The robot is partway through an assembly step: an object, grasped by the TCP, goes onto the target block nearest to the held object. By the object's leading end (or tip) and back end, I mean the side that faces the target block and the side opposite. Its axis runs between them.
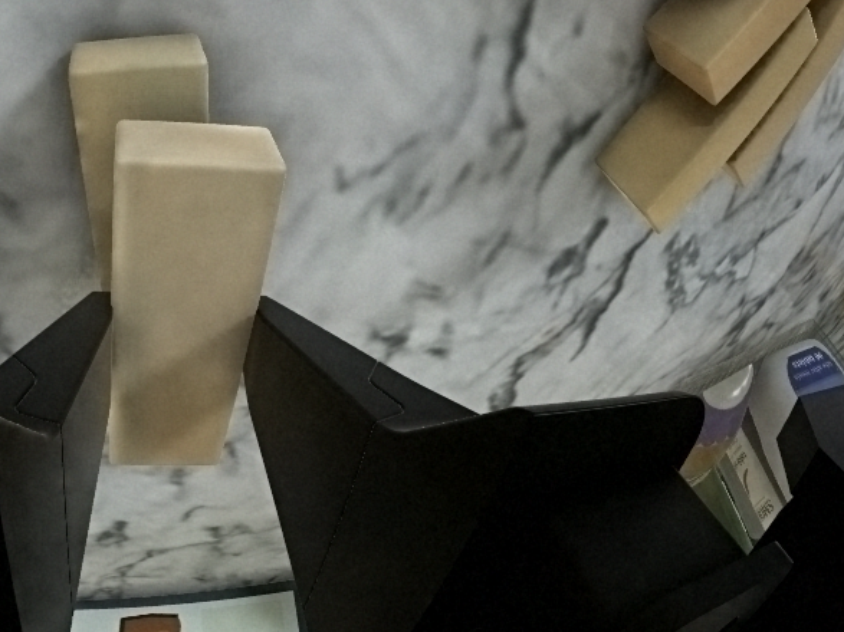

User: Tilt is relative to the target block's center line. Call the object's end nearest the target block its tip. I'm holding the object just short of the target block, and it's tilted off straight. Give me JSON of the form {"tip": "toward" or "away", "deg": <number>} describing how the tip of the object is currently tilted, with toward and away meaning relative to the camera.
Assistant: {"tip": "away", "deg": 3.7}

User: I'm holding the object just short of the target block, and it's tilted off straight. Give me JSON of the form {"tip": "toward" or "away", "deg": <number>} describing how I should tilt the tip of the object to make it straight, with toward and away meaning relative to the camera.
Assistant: {"tip": "toward", "deg": 3.7}

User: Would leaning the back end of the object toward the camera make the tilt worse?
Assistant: Yes

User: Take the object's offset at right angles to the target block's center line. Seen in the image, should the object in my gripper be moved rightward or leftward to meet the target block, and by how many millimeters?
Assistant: Leftward, 3.6 mm

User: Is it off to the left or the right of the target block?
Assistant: right

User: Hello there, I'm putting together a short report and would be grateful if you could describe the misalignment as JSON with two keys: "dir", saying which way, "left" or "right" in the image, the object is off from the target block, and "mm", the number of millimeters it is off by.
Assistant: {"dir": "right", "mm": 3.6}

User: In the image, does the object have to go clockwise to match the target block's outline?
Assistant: No.

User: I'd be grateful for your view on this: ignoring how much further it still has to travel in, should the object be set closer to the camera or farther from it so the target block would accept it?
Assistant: closer
